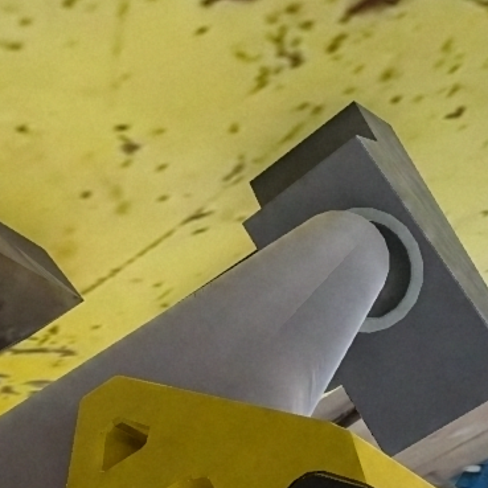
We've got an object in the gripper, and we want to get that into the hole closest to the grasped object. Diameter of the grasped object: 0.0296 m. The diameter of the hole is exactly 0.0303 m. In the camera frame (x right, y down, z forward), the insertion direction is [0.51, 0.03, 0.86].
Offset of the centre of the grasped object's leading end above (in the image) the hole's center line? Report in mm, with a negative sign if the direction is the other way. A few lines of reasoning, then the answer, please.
Leading end at [338, 260], hole at [361, 269]
Gap along the axis ≈ 6.4 mm
Pushed straight in, it lands at [345, 260]
Its miss has a component of 10.4 px toward the top of the picture
Scale that way ≈ 3.31 px/mm
Offset = 10.4 / 3.31 = 3.1 mm
Answer: 3.1
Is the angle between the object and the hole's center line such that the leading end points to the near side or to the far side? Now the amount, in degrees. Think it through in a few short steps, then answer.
Leading end at [338, 260]
50 mm back along its center line: [308, 291]
If it were straight, that would be at [267, 262]
The difference has a component of 36.7 px to the near side
At about 3.71 px/mm, that's 36.7 / 3.71 = 9.9 mm
Its tail end leans asin(9.9 / 50) = 11° that way, so its leading end points to the far side
Answer: Far side, 11 degrees
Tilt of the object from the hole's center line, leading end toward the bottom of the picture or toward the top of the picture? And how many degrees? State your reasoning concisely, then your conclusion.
Leading end at [338, 260]
50 mm back along its center line: [308, 291]
If it were straight, that would be at [267, 262]
The difference has a component of 30.9 px toward the bottom of the picture
At about 4.03 px/mm, that's 30.9 / 4.03 = 7.7 mm
Its tail end leans asin(7.7 / 50) = 9° that way, so its leading end points toward the top of the picture
Answer: Up, 9 degrees
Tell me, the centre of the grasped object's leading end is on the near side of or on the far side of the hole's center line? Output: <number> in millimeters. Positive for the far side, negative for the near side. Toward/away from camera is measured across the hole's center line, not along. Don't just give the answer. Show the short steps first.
Leading end at [338, 260], hole at [361, 269]
Gap along the axis ≈ 6.4 mm
Pushed straight in, it lands at [345, 260]
Its miss has a component of 14.7 px to the far side
Scale that way ≈ 3.17 px/mm
Offset = 14.7 / 3.17 = 4.6 mm
Answer: 4.6
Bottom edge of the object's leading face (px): [342, 309]
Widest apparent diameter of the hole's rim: 101 px
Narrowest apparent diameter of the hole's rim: 96 px
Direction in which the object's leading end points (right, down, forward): [0.31, -0.11, 0.94]
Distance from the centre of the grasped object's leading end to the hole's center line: 5.6 mm
